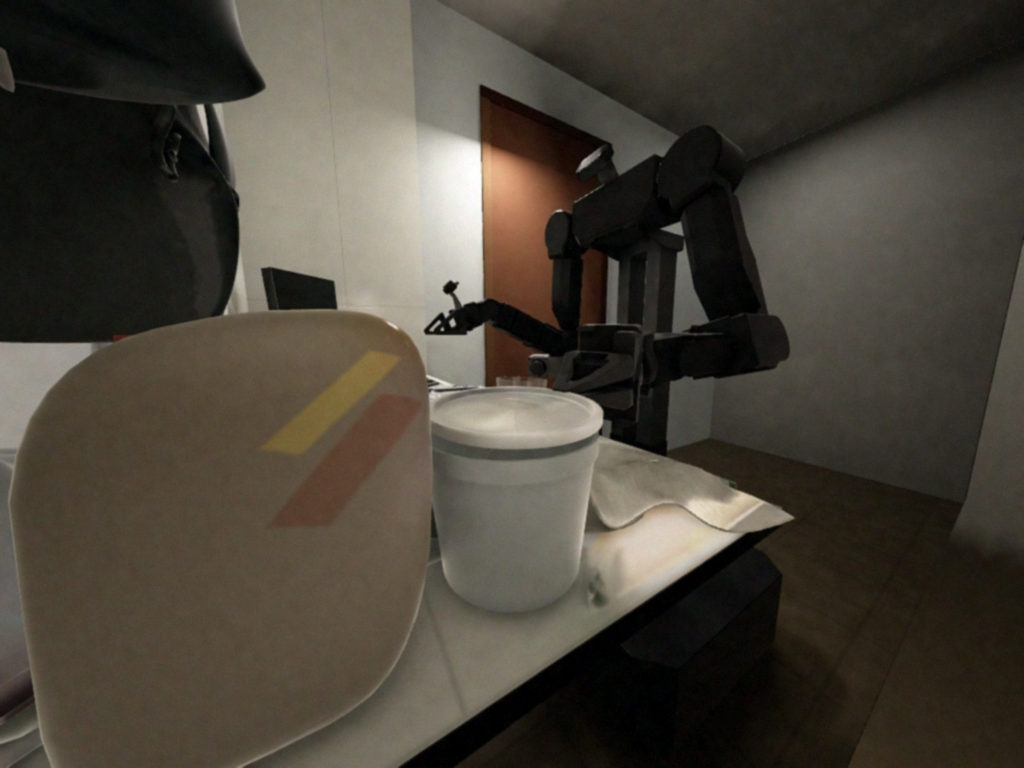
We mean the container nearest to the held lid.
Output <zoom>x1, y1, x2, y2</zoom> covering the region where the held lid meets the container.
<zoom>330, 310, 710, 690</zoom>
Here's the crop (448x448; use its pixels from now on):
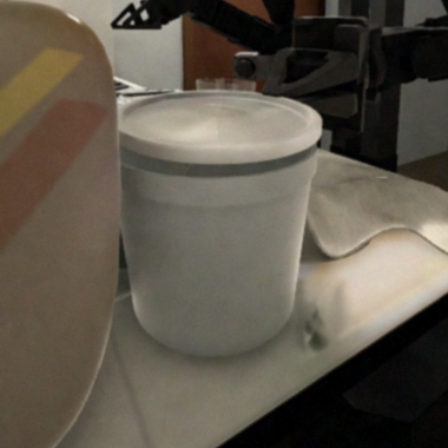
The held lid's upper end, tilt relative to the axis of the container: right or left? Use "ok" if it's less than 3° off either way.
ok
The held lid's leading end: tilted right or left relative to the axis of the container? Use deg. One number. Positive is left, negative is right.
1
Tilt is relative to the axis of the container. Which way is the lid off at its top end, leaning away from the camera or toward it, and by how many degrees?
Toward the camera, 4°
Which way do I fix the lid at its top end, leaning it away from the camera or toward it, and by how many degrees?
Away from the camera, 4°
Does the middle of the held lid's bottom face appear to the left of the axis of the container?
No
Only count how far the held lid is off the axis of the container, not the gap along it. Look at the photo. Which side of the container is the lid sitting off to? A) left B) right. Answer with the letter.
B
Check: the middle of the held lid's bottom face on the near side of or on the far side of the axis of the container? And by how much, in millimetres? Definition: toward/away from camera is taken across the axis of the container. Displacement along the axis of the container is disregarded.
Unclear from this view: somewhere between 3 mm to the far side and 13 mm to the far side. A closer look or another angle would help.
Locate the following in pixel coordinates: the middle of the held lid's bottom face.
[215, 122]
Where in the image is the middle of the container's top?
[212, 138]
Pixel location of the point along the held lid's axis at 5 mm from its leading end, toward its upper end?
[215, 113]
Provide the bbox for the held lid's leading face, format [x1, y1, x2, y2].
[110, 98, 321, 164]
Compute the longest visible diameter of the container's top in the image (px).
210 px
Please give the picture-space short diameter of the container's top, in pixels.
63 px
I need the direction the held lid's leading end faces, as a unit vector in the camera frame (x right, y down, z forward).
[0.00, 0.98, 0.20]
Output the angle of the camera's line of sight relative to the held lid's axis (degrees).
73°
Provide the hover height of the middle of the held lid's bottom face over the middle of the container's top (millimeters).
7 mm
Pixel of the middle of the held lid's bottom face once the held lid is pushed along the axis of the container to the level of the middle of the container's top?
[215, 133]
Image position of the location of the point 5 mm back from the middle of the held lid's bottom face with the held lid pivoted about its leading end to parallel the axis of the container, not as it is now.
[215, 113]
